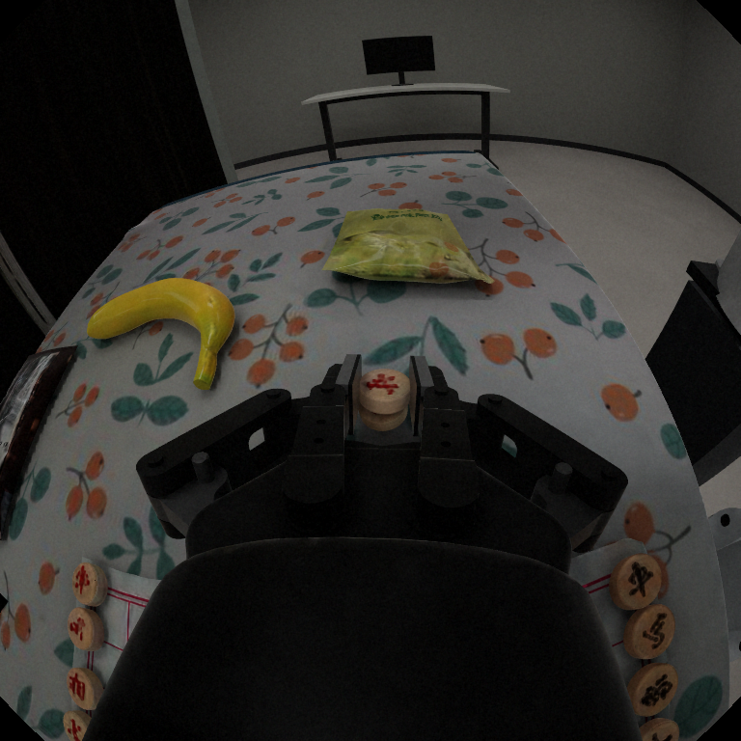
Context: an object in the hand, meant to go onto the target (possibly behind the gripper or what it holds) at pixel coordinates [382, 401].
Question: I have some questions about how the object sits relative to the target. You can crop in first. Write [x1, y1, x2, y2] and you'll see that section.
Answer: [310, 350, 420, 460]
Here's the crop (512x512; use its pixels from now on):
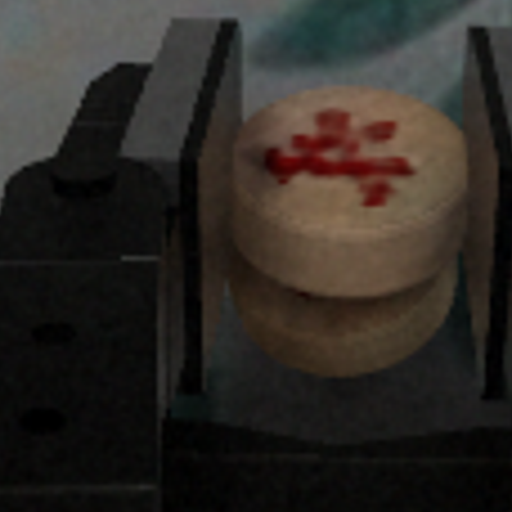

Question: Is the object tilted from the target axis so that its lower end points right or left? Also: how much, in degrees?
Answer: Left, 8°

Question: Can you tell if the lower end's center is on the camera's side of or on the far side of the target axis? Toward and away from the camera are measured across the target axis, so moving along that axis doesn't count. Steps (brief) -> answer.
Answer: Lower end at [349, 224], target at [337, 236]
Gap along the axis ≈ 5.1 mm
Pushed straight on, it lands at [353, 252]
Its miss has a component of 18.3 px towards the camera
Scale that way ≈ 7.83 px/mm
Offset = 18.3 / 7.83 = 2.3 mm
Answer: Camera's side

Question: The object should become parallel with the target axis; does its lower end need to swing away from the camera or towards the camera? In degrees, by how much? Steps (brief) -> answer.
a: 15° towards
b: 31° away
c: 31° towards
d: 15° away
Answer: Lower end at [349, 224]
10 mm back along its center line: [350, 145]
If it were straight, that would be at [339, 166]
The difference has a component of 21.3 px away from the camera
At about 8.1 px/mm, that's 21.3 / 8.1 = 2.6 mm
Its back end leans asin(2.6 / 10) = 15° that way, so its lower end points towards the camera
Answer: d
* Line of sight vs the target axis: 35°
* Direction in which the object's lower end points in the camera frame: [0.01, 0.83, 0.56]
